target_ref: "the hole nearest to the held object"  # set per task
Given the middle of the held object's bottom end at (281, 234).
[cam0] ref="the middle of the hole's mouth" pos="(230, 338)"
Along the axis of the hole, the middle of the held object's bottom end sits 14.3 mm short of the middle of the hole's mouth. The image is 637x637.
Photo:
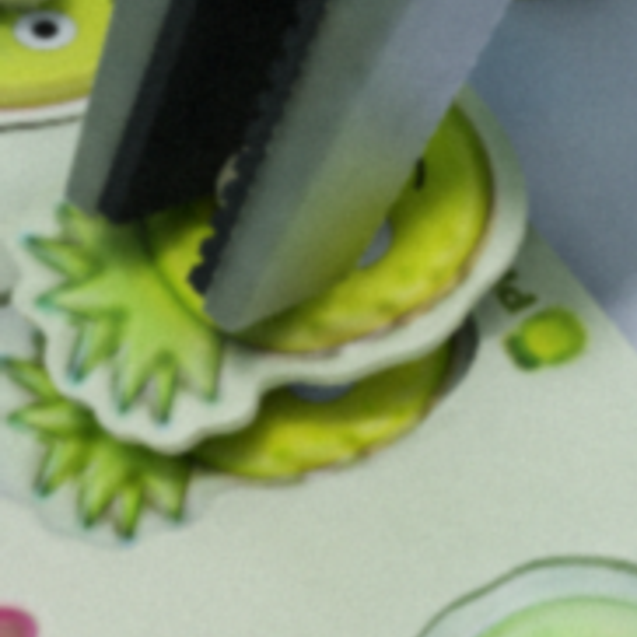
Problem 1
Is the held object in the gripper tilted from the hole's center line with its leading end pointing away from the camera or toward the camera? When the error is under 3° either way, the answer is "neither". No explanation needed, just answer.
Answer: away

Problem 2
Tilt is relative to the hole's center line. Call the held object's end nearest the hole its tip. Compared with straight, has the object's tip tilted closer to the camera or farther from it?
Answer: Farther from the camera.

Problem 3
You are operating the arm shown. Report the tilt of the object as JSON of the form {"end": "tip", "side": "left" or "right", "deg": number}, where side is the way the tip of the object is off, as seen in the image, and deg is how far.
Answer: {"end": "tip", "side": "right", "deg": 9}

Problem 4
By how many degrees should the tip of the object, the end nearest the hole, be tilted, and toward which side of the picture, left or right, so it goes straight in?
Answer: 9° to the left

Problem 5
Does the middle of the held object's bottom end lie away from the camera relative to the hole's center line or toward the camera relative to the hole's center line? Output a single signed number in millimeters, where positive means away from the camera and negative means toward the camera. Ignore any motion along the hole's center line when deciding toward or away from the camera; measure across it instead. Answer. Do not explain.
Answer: 7

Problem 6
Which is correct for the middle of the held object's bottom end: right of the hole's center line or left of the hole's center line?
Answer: right

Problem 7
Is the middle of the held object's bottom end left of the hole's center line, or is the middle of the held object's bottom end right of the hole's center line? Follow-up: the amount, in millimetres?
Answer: right, 6 mm

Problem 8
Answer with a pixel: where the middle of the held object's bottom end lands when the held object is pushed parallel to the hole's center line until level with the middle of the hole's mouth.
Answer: (280, 296)
